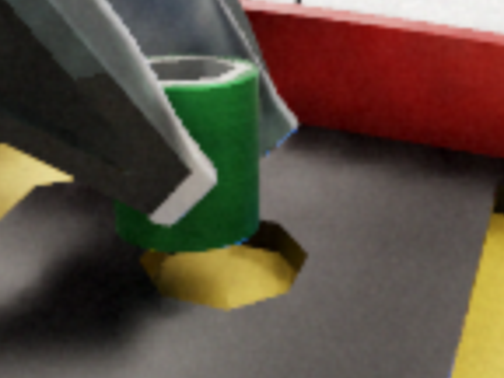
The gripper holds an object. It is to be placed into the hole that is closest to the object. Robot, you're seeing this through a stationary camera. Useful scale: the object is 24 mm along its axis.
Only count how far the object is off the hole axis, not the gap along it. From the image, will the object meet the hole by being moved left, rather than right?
No
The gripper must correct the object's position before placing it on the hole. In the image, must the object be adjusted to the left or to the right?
To the right
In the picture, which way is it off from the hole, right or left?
left
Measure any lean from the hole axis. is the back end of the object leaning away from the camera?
yes
